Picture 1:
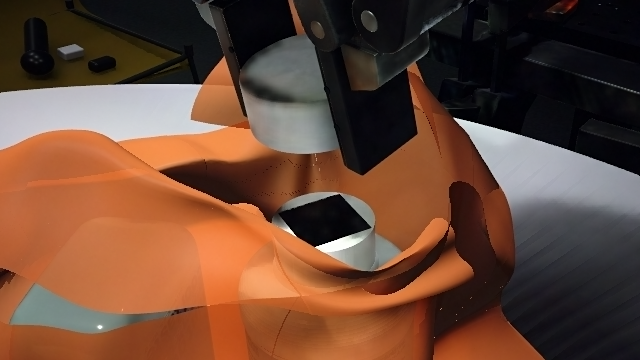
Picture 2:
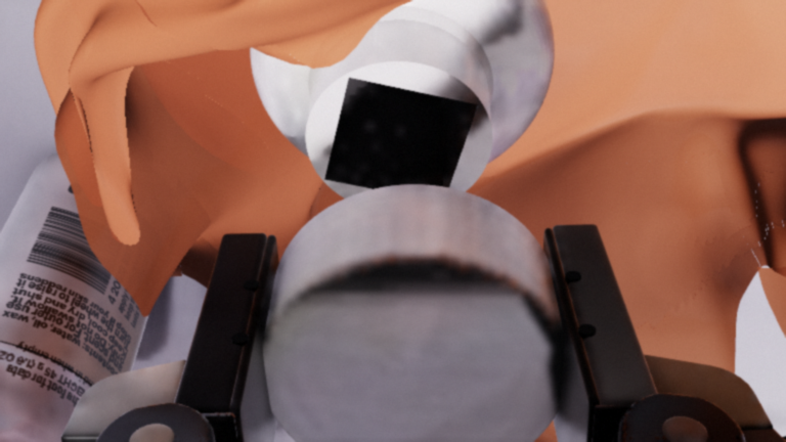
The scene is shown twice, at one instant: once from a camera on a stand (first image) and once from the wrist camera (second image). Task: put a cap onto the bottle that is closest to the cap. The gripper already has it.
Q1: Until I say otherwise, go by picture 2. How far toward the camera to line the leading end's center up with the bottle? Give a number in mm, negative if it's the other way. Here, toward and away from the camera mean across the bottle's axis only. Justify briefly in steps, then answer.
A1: Picture 2: leading end at [413, 303], bottle at [398, 142]
Picture 1: leading end at [319, 112], bottle at [323, 220]
Let g be the gap along the axis, d the offset away from picture 2's camera, and s the offset to the right in picture 2
s ≈ 2.8 mm
In picture 2 it looks 22.4 mm out along the axis: 0.59 g + 0.81 d - 0.01 s = 22.4
In picture 1 it looks 0.7 mm across the axis (right is positive): 0.8 d - 0.6 s = 0.7
Solving: g = 33.9 mm, d = 3.0 mm
Final answer: 3.0
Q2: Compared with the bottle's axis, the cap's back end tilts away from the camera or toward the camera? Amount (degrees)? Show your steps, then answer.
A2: If it were straight, the cap would be seen about 46° from end-on
It's seen about 39° from end-on
Its back end leans 46 - 39 = 7° toward the camera, so its leading end points away from the camera
Final answer: toward, 7°
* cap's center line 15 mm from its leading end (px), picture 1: [310, 65]
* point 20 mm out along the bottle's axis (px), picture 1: [319, 162]
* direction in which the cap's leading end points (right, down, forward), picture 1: [0.15, 0.79, 0.59]
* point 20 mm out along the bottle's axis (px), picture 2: [396, 222]
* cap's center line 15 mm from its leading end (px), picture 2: [414, 379]
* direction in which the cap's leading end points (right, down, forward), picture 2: [0.02, -0.56, 0.83]
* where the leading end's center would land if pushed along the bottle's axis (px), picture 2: [415, 157]
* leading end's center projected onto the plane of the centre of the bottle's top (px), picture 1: [324, 212]
